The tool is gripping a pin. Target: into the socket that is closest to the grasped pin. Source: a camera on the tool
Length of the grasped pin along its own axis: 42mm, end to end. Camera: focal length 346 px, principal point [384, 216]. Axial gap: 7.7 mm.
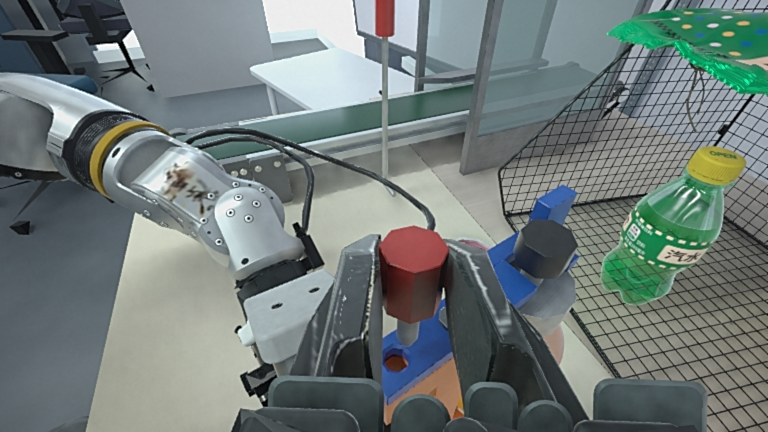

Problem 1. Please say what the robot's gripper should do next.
Tilt the pin's top 5° to the near side, pivoting on its leading end. Move the pin 3.1 mm left and 2.3 mm to the near side. Then guide it straight in.
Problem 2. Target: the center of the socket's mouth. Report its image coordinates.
[396, 358]
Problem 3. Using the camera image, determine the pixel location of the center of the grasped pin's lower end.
[406, 341]
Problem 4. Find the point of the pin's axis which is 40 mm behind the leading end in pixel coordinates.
[413, 252]
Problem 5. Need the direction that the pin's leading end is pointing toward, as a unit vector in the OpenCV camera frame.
[-0.01, 0.80, 0.60]
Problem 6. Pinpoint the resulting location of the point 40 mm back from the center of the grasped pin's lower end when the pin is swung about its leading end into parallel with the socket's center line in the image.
[412, 261]
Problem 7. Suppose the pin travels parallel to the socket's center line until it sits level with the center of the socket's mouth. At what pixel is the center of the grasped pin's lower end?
[405, 352]
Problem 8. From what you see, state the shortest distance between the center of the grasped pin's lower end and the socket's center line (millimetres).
3.9 mm
